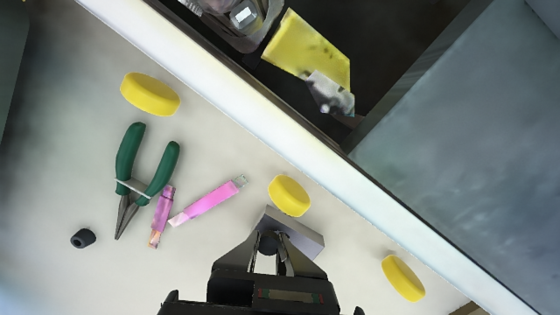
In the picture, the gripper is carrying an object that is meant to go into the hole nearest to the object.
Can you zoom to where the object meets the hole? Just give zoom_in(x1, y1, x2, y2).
zoom_in(220, 180, 320, 280)
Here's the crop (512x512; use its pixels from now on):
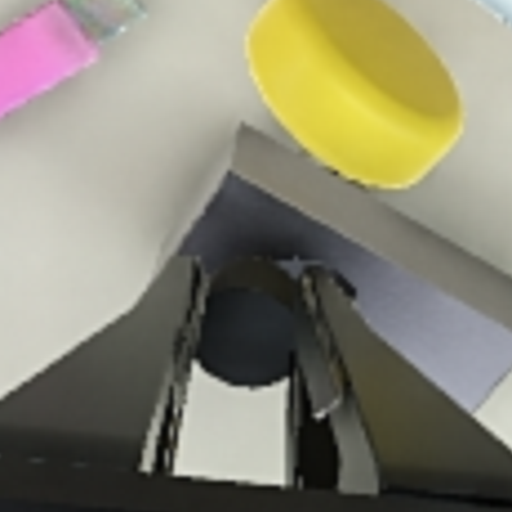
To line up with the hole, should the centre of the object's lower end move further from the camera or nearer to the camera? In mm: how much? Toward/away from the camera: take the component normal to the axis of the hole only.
Further, 3 mm
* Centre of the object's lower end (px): [254, 294]
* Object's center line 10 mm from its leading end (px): [246, 332]
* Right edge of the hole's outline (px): [358, 314]
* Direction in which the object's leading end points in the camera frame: [0.10, -0.30, 0.95]
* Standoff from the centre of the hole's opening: 3 mm
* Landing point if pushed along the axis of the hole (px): [256, 284]
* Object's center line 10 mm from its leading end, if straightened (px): [247, 332]
